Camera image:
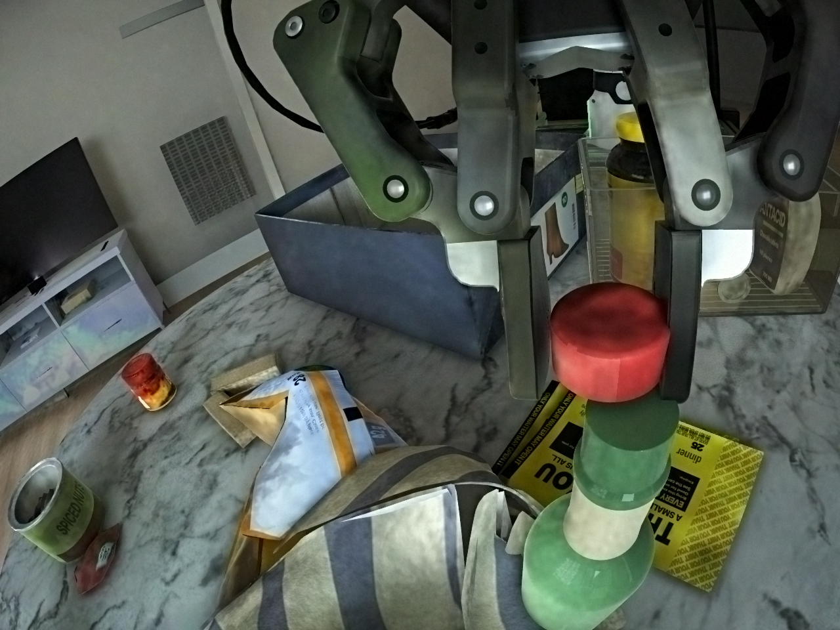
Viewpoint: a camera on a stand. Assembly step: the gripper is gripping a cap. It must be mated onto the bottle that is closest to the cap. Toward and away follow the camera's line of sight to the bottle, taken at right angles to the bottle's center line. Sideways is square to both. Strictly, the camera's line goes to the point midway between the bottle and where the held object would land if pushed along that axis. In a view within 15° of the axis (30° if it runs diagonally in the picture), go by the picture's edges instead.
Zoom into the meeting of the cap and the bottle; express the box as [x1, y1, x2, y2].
[460, 250, 720, 510]
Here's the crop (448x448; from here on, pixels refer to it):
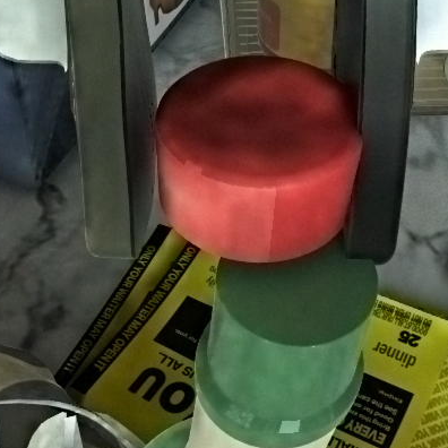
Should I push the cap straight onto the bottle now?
No. Move the cap 6.8 mm to the right and 11.6 mm nearer to the camera. Then push it straight on.
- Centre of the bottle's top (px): (298, 276)
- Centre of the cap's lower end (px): (256, 188)
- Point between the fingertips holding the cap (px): (240, 231)
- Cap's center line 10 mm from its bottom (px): (259, 130)
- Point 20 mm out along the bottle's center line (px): (316, 152)
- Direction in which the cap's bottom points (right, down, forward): [0.24, 0.78, 0.57]
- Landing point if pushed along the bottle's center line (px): (255, 204)
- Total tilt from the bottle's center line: 0 degrees
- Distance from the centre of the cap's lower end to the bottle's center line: 13.4 mm
